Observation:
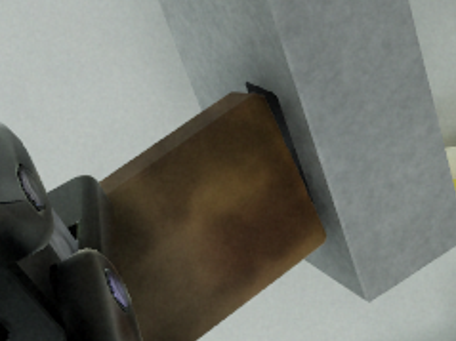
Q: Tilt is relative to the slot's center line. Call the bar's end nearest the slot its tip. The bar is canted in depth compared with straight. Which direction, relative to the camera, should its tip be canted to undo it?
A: Toward the camera

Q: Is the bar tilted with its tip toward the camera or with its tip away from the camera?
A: It's tilted 6° with its tip away from the camera.

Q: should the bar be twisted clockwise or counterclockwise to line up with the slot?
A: clockwise

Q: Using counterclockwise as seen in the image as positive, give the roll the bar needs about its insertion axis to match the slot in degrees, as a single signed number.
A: -9

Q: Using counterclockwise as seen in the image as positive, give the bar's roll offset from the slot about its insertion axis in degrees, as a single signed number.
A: 9

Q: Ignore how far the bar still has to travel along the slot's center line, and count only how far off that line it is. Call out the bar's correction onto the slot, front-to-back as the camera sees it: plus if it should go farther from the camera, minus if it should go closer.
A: +4.5 mm

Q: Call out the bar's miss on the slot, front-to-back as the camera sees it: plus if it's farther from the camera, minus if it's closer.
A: -4.5 mm

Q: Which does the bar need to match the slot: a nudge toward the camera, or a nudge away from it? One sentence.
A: It needs a nudge away from the camera.

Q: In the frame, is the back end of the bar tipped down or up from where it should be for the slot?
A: down

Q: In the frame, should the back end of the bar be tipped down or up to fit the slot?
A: up
